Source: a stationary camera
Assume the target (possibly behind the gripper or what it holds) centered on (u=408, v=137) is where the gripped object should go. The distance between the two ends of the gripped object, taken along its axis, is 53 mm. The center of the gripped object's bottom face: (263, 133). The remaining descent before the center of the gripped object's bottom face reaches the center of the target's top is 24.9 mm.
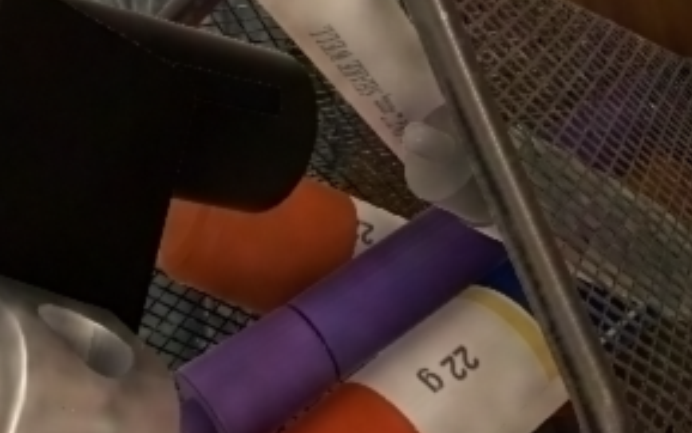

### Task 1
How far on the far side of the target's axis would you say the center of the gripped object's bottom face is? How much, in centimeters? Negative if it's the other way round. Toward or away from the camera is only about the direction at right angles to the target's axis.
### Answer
-0.02
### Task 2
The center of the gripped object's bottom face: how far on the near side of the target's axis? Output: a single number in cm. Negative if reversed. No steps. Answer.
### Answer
0.02
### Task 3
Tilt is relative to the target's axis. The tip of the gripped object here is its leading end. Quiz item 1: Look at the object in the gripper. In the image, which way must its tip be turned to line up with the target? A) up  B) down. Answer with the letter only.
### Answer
A
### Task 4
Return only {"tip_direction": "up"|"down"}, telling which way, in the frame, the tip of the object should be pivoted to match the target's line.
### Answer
{"tip_direction": "up"}
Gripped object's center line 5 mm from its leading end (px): (228, 124)
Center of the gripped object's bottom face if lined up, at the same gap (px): (262, 134)
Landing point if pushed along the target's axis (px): (409, 136)
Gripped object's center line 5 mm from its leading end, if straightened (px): (228, 132)
